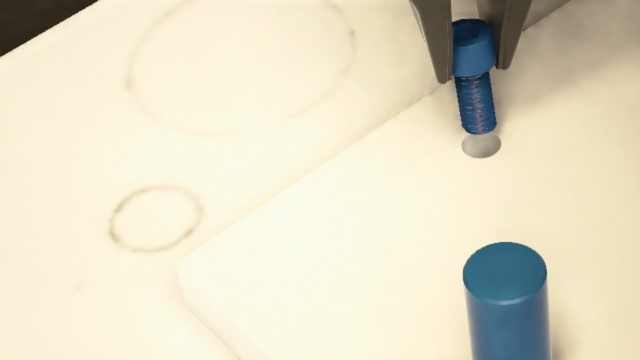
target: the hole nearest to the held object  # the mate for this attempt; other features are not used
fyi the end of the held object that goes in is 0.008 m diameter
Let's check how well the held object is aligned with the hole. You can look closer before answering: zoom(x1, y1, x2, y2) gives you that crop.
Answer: zoom(390, 0, 590, 200)
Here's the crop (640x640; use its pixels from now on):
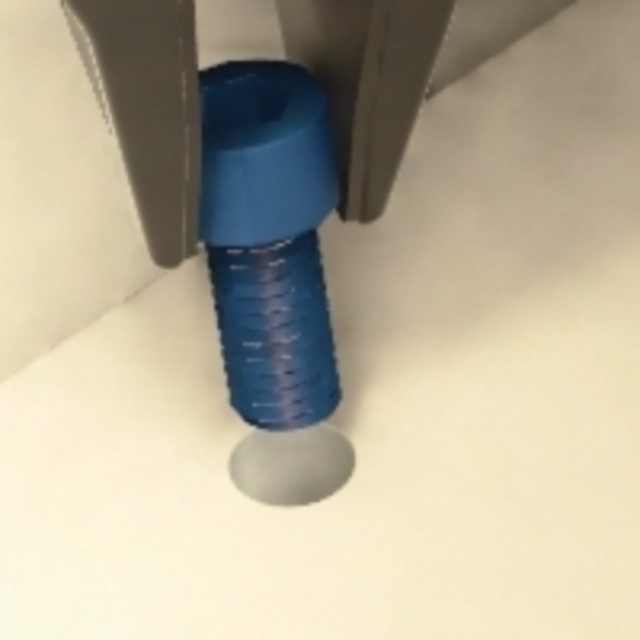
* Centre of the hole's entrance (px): (291, 461)
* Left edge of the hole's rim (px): (228, 467)
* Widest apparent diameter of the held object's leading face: 112 px
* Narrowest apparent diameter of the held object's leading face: 60 px
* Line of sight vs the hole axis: 46 degrees
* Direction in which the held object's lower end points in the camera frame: [0.18, 0.81, 0.56]
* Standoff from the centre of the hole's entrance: 0.0064 m
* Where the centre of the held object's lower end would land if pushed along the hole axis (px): (292, 464)
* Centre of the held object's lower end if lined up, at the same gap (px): (285, 398)
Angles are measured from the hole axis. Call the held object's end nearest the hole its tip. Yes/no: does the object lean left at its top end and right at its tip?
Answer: yes
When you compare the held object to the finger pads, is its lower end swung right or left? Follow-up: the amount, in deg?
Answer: Right, 3 degrees
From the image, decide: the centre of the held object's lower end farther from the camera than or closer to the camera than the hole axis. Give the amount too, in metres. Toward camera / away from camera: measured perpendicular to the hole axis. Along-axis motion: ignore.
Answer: Closer, 0.0003 m
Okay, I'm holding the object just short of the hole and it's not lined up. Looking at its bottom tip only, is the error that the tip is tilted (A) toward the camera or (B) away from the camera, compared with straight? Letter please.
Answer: A
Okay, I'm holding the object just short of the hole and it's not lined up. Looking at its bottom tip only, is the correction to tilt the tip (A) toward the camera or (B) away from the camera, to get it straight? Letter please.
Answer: B
